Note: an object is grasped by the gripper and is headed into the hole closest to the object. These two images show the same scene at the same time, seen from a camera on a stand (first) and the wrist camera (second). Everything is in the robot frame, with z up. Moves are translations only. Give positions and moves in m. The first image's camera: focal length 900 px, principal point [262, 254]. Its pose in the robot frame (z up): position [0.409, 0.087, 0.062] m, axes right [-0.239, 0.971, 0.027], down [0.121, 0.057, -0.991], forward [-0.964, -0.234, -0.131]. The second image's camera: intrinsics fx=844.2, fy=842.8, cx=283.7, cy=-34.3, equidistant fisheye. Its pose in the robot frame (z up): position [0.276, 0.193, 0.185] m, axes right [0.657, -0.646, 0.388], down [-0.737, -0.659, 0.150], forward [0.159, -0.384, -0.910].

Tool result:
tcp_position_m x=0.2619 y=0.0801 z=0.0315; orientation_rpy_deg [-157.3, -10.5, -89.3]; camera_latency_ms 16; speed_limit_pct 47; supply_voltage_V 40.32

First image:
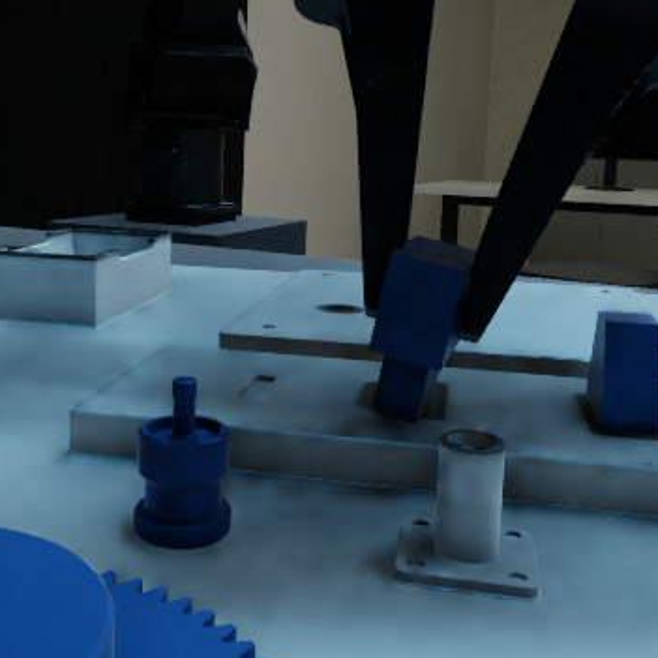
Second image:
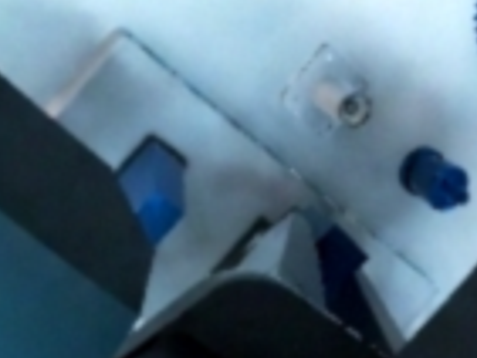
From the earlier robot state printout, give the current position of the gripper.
x=0.2619 y=0.0801 z=0.0315
